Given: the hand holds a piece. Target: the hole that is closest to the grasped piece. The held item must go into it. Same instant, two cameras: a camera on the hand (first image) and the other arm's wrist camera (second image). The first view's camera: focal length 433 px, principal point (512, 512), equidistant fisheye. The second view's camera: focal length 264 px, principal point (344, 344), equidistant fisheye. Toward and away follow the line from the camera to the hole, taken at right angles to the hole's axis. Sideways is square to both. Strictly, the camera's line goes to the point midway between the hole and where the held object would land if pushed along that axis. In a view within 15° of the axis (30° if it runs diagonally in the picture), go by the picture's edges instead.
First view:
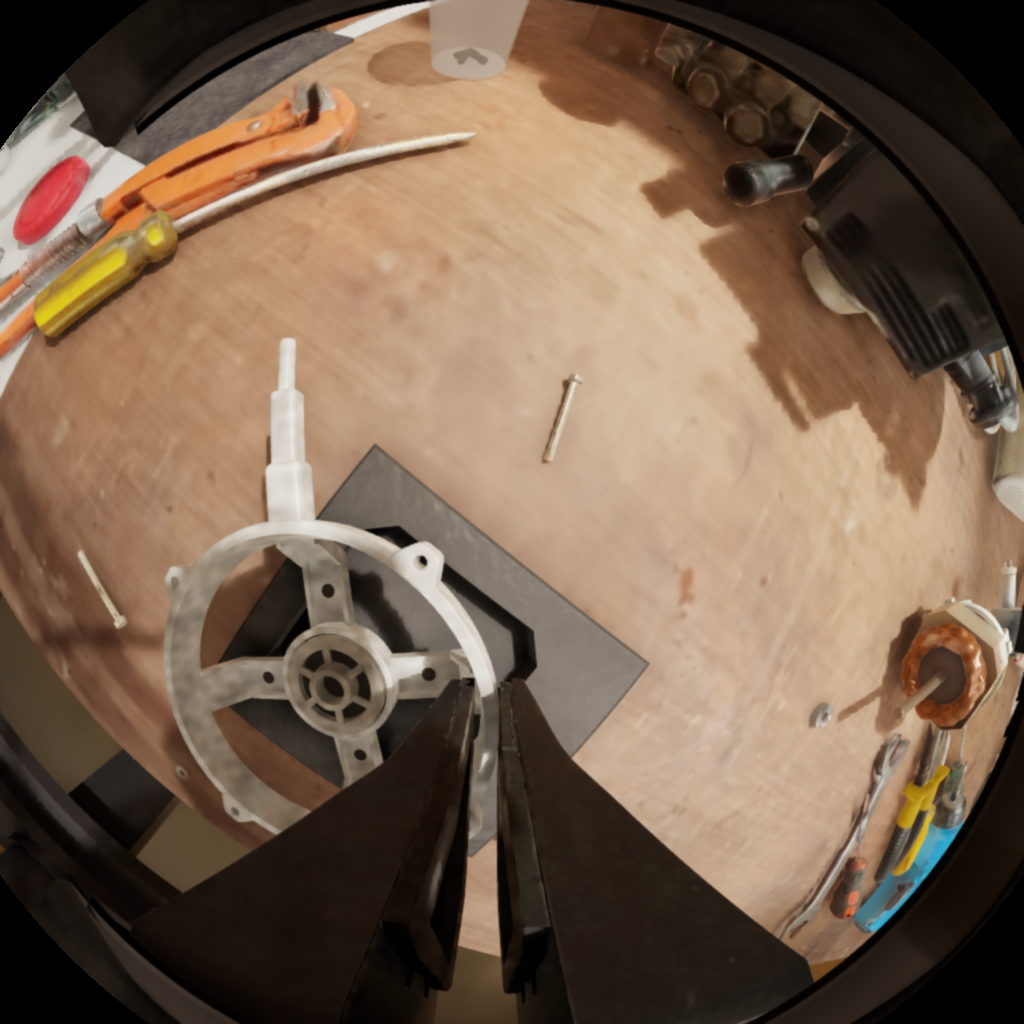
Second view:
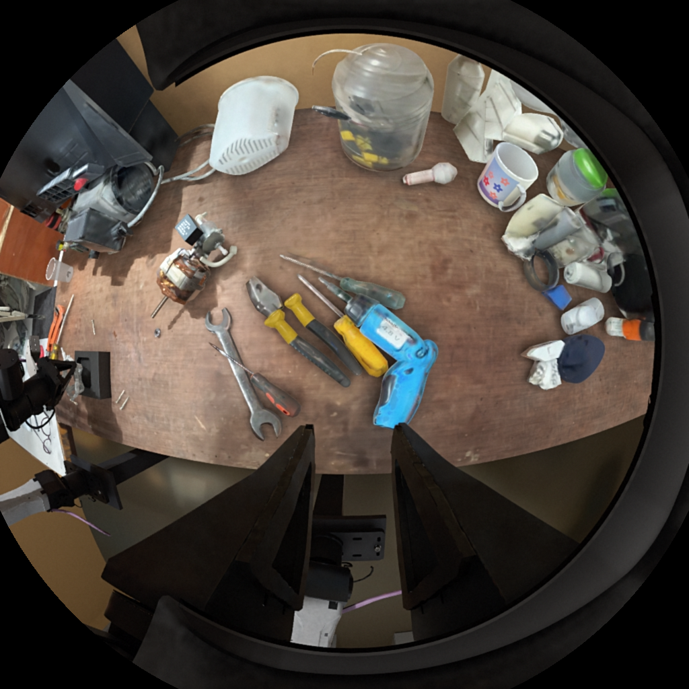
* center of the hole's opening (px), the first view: (398, 666)
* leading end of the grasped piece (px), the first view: (345, 675)
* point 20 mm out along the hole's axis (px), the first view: (392, 692)
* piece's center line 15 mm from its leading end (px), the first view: (326, 693)
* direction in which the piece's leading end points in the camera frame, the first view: [-0.02, 0.03, 1.00]
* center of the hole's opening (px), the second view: (83, 372)
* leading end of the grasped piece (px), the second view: (78, 376)
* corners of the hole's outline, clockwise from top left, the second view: (76, 356), (90, 357), (91, 389), (77, 386)
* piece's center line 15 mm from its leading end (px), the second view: (73, 377)
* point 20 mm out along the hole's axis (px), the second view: (76, 373)
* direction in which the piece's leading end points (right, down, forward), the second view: [0.15, -0.03, 0.99]
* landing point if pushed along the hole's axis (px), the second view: (81, 376)
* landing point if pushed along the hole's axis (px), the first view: (350, 666)
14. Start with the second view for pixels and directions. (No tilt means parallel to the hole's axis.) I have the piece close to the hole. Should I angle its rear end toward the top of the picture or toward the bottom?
Top
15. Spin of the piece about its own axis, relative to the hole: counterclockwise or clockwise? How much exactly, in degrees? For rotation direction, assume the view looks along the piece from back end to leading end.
0 degrees
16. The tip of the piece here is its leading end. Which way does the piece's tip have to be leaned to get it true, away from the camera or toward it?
Away
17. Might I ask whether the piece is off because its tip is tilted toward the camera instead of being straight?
Yes
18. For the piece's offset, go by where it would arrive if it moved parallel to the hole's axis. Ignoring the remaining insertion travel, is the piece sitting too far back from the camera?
Yes.
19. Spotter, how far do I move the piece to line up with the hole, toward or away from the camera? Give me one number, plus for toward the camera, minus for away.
+12.3 mm
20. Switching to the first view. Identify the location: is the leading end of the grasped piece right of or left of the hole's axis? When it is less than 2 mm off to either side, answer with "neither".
left
